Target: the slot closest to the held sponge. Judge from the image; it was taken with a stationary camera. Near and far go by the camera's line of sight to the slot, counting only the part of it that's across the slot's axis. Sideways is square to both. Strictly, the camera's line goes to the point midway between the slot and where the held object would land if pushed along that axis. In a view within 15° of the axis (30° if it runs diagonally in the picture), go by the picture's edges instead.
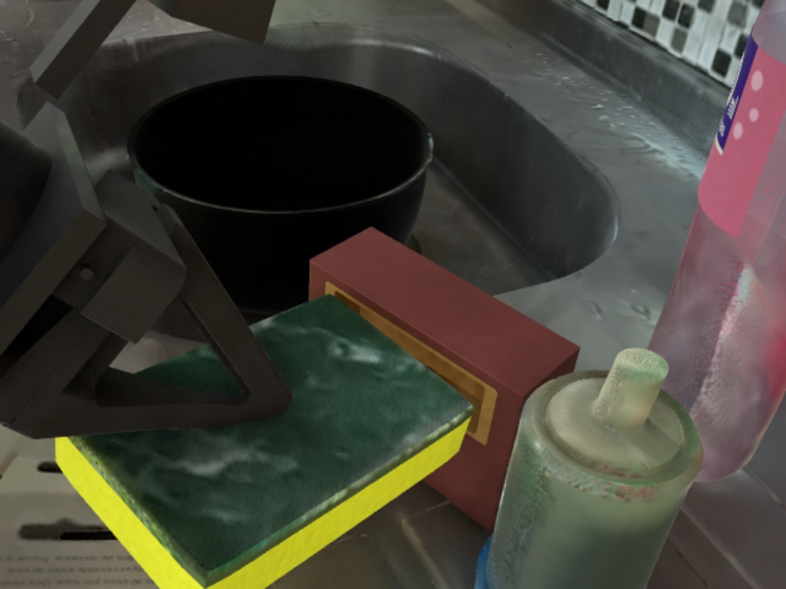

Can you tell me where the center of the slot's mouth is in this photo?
(402, 360)
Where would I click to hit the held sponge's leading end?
(394, 368)
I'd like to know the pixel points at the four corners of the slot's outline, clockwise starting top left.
(334, 289), (485, 386), (475, 436), (332, 337)
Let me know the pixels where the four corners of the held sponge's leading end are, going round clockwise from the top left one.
(333, 290), (477, 403), (459, 452), (322, 339)
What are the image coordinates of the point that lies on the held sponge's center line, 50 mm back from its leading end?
(291, 423)
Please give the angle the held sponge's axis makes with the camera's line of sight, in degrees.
50°
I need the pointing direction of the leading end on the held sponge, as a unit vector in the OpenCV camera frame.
[0.68, -0.30, 0.67]
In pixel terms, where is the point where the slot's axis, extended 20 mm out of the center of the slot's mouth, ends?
(367, 385)
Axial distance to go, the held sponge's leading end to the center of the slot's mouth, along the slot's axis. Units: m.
0.012 m
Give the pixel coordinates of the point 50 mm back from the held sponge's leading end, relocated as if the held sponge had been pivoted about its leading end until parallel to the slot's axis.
(294, 439)
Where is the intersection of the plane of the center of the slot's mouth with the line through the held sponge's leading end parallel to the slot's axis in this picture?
(414, 354)
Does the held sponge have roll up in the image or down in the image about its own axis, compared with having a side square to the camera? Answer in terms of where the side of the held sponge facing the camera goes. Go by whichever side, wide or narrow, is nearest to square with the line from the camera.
up
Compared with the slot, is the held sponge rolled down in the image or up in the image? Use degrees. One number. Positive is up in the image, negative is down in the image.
-4
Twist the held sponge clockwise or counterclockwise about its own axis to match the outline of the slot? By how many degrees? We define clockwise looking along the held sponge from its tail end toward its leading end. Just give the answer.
counterclockwise, 4°
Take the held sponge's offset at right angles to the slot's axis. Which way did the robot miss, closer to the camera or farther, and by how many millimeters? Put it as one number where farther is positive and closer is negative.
-9 mm
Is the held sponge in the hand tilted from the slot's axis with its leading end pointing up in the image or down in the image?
down
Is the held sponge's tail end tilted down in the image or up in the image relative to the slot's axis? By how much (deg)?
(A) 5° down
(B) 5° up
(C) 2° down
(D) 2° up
B
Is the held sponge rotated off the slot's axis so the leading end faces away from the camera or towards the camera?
away
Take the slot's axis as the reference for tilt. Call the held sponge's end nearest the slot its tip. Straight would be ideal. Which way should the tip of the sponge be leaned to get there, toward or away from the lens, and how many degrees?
Toward the lens, 5°
